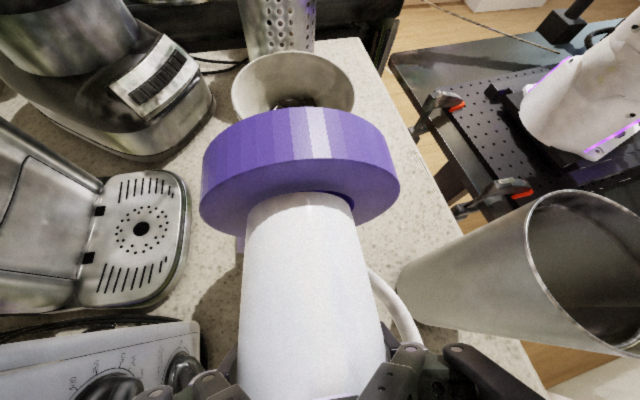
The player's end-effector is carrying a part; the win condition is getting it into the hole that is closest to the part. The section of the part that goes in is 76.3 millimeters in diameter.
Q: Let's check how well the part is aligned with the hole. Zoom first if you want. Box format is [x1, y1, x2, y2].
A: [100, 30, 470, 400]
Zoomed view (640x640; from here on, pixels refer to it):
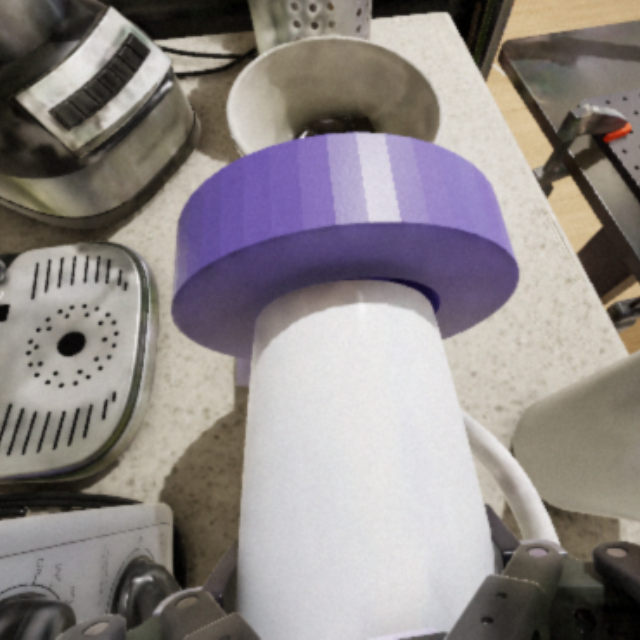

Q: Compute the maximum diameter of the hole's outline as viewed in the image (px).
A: 178 px

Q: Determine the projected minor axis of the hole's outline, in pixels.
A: 66 px

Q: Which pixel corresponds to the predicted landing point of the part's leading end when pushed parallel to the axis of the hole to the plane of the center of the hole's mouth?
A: (344, 304)

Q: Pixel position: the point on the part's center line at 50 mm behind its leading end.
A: (357, 441)

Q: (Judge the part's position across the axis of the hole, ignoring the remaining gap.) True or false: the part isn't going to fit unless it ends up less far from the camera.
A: False

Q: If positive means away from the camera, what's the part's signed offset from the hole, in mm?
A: -16.0 mm

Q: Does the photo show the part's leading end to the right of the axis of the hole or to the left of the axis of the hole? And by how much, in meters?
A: Left, 0.0034 m

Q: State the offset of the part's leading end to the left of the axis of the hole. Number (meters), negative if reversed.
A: 0.0034

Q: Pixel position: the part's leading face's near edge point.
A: (340, 277)

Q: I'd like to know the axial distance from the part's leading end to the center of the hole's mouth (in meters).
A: 0.0045 m

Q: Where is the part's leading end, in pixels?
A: (345, 314)

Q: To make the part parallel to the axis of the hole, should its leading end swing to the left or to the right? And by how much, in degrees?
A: Left, 1.0°

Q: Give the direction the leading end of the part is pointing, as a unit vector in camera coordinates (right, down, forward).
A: [-0.12, -0.91, 0.41]

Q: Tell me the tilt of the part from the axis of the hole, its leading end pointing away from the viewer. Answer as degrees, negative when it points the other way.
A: 0.0

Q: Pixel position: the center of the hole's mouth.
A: (353, 317)
